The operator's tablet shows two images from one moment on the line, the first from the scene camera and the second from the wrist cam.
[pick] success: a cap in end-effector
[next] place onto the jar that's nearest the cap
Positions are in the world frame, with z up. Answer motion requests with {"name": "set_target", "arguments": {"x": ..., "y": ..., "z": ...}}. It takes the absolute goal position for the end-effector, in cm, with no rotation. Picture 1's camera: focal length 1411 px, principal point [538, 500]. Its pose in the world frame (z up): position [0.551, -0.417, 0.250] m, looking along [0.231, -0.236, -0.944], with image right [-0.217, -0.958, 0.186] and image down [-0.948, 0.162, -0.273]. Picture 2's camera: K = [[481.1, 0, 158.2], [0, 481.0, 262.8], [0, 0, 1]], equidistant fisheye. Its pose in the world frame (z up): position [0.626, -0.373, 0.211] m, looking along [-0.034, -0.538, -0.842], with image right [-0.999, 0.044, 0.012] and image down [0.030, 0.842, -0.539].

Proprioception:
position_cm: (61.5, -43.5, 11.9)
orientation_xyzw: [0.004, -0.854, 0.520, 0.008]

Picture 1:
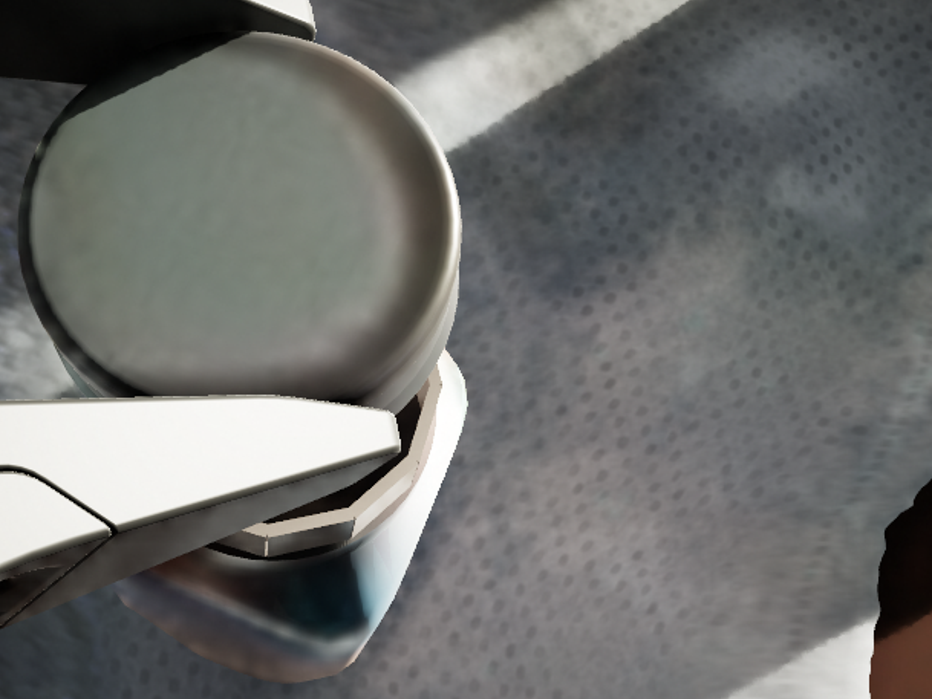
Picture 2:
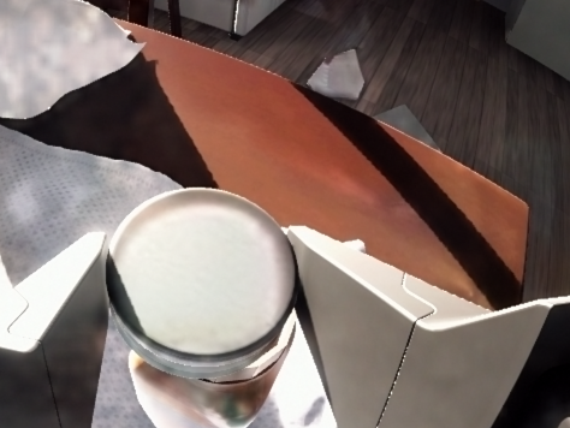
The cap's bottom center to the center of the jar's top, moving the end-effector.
{"name": "set_target", "arguments": {"x": 60.7, "y": -43.6, "z": 11.1}}
